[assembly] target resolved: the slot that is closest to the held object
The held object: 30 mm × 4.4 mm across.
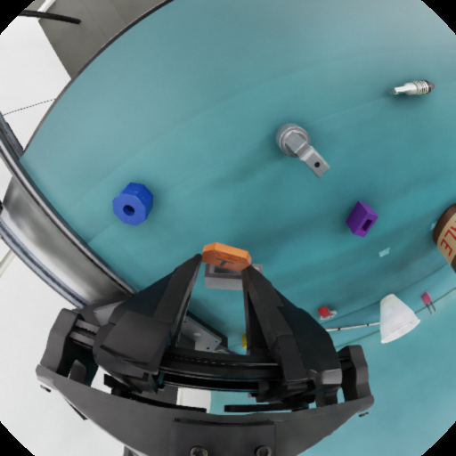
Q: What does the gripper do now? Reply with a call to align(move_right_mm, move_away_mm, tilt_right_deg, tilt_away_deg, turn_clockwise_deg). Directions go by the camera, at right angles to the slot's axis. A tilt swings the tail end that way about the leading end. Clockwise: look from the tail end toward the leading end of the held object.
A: align(11.3, -0.7, -6, 7, -11)
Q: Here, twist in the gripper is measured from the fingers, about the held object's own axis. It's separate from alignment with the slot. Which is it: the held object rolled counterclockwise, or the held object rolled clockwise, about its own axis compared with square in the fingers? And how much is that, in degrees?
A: clockwise, 7°
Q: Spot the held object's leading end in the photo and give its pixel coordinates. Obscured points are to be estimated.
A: [220, 264]
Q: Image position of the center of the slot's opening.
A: [234, 270]
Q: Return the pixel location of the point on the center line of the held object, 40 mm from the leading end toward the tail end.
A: [229, 253]
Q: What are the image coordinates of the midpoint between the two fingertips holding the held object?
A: [222, 261]
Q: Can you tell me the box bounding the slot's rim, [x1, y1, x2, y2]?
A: [213, 265, 254, 275]
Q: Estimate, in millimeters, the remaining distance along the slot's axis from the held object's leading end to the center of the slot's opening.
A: Hard to tell at this size: roughly 0 to 8 mm. A closer look would help.
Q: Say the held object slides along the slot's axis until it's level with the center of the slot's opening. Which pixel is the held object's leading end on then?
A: [220, 265]
